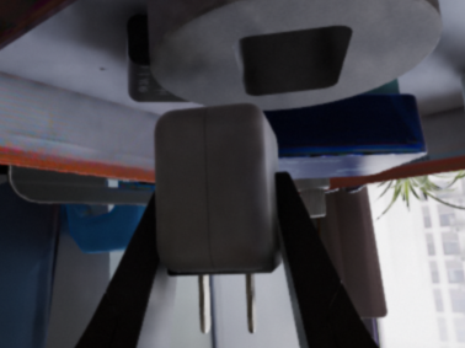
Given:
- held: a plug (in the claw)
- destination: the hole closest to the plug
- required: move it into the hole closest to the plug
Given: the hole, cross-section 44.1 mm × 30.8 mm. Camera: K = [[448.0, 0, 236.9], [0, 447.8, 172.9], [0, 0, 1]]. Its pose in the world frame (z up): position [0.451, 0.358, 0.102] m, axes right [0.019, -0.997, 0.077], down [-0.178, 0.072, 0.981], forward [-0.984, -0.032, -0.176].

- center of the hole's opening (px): (291, 66)
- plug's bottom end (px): (221, 119)
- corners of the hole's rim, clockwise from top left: (230, 38), (355, 23), (336, 87), (246, 97)
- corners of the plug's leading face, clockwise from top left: (156, 107), (256, 97), (272, 128), (195, 135)
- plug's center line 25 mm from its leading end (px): (225, 206)
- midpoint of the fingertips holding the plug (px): (230, 177)
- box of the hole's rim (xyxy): [230, 23, 355, 97]
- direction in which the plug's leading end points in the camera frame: [-0.05, -0.99, 0.12]
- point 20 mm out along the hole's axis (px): (298, 131)
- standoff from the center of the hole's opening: 14.8 mm
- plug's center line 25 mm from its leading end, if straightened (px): (227, 205)
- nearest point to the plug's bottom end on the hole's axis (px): (296, 114)
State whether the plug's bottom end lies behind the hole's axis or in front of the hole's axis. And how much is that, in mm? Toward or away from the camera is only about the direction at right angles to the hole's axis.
2.4 mm in front
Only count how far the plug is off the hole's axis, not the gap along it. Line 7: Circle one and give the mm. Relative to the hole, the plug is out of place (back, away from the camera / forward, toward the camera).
Forward, toward the camera, 2.4 mm
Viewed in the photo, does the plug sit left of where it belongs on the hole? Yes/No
Yes
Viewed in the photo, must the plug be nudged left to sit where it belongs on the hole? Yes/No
No
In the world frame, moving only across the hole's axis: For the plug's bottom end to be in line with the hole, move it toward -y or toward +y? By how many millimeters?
21.7 mm -y
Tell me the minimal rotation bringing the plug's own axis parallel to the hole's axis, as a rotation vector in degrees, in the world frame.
[2, 3, 0]
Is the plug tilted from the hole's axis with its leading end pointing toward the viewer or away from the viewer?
toward
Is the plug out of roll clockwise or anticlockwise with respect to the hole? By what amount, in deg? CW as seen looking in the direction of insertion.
5 deg anticlockwise
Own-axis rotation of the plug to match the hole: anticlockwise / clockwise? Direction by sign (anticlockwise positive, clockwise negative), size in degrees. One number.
-5
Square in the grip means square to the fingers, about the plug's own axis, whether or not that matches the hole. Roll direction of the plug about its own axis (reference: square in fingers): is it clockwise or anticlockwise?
anticlockwise
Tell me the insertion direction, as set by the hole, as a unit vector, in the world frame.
[0.00, 0.00, -1.00]
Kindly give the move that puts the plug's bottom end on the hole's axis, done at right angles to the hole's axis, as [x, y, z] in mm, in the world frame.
[-0.4, -21.7, 0.0]
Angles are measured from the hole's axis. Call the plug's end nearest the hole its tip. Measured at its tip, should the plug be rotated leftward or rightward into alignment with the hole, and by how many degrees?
Leftward, 2°
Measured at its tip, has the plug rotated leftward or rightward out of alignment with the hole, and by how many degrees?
Rightward, 2°
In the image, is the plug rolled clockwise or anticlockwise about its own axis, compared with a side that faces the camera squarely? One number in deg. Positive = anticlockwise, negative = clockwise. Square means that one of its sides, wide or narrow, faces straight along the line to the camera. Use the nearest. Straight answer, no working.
12
